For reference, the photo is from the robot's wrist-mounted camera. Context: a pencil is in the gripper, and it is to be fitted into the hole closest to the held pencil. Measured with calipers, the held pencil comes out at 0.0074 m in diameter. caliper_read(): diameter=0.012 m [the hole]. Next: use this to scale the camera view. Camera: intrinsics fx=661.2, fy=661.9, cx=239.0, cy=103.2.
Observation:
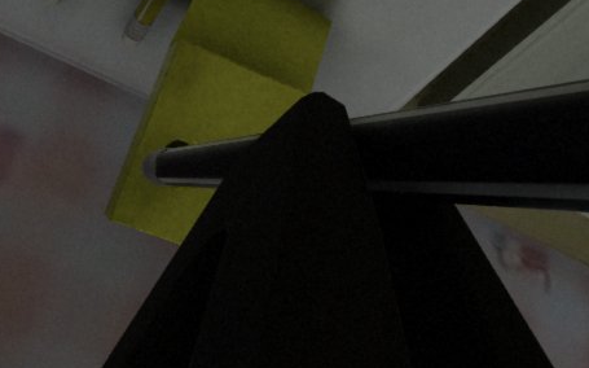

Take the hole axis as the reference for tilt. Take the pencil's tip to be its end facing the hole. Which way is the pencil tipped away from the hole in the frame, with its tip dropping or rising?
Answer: dropping
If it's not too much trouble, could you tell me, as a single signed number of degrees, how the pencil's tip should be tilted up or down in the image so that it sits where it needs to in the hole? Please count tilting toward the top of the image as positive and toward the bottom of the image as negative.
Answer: +3°
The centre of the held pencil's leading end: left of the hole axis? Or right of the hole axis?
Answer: Left
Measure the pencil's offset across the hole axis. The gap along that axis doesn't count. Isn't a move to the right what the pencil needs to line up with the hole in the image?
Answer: Yes
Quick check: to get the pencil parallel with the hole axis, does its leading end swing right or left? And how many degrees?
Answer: Right, 3°
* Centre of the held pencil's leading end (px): (155, 167)
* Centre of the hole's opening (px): (183, 164)
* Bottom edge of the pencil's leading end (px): (155, 183)
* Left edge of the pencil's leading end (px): (140, 168)
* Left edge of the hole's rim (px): (157, 165)
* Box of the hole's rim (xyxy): [158, 139, 208, 190]
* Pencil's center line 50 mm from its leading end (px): (229, 163)
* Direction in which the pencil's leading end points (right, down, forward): [-0.33, 0.10, 0.94]
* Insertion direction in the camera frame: [-0.28, 0.06, 0.96]
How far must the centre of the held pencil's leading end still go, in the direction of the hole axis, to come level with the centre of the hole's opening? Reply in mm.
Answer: Hard to tell from nearly end-on: about 0 to 16 mm. A side view would help.
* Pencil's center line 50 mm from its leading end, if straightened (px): (211, 180)
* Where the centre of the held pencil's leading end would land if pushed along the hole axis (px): (147, 166)
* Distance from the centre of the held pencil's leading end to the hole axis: 8.5 mm
